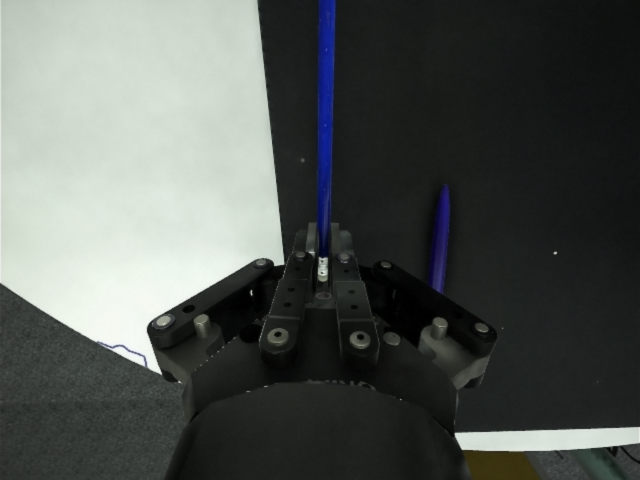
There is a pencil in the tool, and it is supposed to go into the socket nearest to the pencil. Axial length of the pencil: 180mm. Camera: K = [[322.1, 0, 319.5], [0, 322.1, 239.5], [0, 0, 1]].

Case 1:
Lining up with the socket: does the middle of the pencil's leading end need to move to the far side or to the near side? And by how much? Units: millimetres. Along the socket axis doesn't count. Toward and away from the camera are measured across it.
Far side, 3.3 mm
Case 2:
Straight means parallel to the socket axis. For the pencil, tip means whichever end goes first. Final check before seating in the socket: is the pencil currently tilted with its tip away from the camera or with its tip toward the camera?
It is tilted with its tip 8° away from the camera.
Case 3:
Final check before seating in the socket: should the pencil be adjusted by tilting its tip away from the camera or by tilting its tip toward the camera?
It should be adjusted by tilting its tip 8° toward the camera.
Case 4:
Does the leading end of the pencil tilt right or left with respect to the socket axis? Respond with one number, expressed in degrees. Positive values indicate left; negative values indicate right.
1
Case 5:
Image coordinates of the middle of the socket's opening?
x=323, y=295
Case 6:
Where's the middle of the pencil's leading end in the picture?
x=322, y=280
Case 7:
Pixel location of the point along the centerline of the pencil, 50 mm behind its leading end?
x=324, y=202
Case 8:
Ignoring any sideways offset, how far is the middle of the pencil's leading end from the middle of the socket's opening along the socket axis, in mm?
11.6 mm
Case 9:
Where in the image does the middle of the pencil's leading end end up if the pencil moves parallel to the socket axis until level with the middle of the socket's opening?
x=323, y=298
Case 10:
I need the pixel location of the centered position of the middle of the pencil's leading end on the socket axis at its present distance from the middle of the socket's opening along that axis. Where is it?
x=323, y=278
